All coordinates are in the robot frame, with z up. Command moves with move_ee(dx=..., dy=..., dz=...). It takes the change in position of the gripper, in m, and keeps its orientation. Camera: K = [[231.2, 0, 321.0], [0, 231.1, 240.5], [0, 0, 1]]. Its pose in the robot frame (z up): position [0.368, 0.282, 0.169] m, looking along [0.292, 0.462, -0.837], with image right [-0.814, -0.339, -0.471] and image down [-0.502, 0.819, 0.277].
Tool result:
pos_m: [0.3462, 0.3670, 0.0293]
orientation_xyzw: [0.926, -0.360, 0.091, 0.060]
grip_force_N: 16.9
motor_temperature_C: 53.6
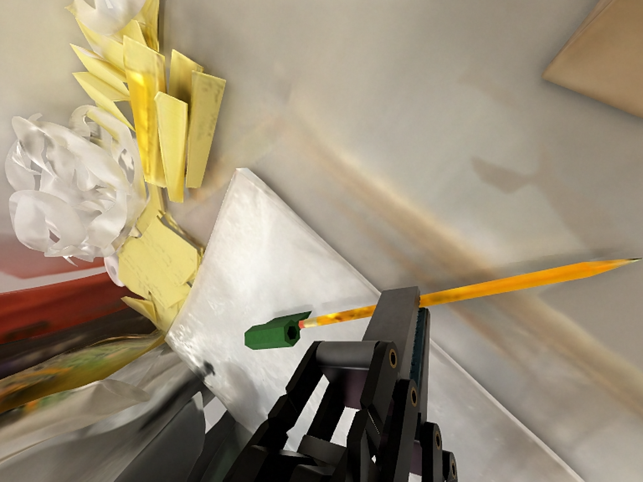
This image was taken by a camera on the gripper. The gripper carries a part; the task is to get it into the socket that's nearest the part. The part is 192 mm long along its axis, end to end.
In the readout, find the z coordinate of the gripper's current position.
0.0293 m

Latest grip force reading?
16.9 N

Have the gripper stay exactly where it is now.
move_ee(dx=0.0000, dy=0.0000, dz=0.0000)

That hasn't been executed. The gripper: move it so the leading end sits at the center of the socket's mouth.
move_ee(dx=0.0027, dy=0.0104, dz=0.0024)
